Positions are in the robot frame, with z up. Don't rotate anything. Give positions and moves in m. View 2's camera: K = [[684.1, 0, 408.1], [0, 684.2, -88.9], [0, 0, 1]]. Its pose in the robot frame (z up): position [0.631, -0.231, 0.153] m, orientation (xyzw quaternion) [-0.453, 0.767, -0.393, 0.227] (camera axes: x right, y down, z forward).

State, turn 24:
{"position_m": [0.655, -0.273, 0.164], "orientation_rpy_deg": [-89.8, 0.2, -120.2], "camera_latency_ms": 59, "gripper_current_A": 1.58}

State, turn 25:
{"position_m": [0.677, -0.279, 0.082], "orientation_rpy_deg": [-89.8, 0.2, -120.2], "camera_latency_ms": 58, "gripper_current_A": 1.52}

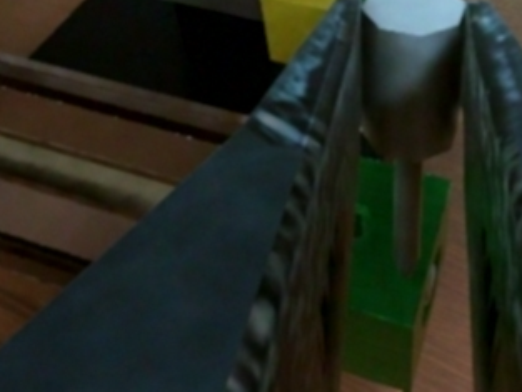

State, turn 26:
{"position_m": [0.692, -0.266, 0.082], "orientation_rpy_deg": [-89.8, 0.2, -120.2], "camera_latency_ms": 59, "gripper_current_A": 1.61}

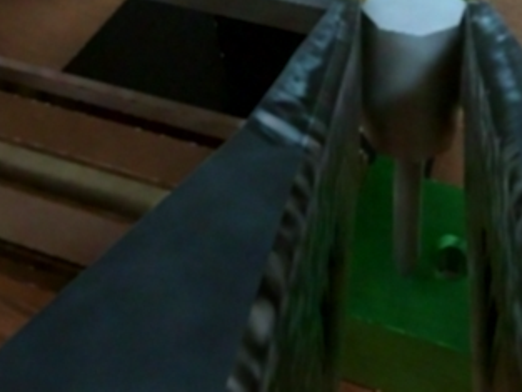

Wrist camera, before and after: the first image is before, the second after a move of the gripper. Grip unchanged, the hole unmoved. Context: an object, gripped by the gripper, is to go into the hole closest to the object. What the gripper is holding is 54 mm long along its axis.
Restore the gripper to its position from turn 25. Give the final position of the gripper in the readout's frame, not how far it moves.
[0.677, -0.279, 0.082]
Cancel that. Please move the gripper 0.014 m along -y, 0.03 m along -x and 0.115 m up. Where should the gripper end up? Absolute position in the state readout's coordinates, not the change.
[0.662, -0.280, 0.197]
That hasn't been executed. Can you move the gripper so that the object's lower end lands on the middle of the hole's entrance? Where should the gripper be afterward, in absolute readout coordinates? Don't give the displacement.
[0.691, -0.275, 0.080]
